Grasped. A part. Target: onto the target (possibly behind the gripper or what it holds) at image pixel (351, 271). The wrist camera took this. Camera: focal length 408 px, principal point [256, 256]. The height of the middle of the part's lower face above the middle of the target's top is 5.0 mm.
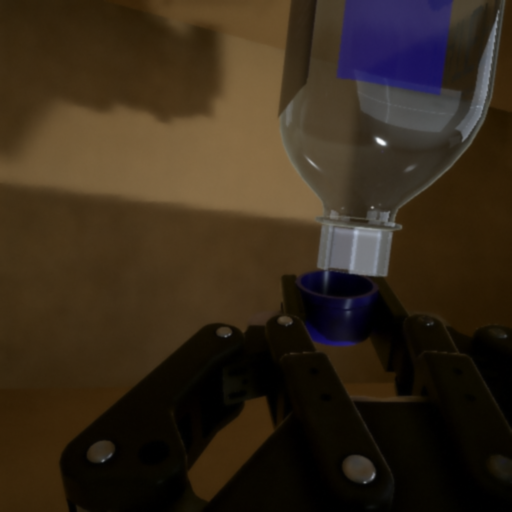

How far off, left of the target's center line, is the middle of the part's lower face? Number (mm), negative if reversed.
5

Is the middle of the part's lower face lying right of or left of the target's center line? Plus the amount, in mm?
Left, 5 mm

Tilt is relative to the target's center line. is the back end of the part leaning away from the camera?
yes

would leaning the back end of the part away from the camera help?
no

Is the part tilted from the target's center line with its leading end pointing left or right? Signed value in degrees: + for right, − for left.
-2

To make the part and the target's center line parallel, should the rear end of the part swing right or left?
Left

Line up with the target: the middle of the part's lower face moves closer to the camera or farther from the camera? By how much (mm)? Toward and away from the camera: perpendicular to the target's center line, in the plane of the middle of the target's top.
Can't tell exactly from this view: somewhere between 11 mm closer and 14 mm farther. A closer look or another angle would help.

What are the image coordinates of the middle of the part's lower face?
[336, 282]

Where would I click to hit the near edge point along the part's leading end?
[334, 298]

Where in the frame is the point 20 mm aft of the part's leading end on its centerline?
[332, 330]

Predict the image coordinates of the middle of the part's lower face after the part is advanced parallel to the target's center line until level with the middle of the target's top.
[337, 269]

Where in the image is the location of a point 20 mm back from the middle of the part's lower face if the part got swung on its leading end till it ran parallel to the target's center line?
[330, 334]

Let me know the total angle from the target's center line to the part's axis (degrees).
16 degrees
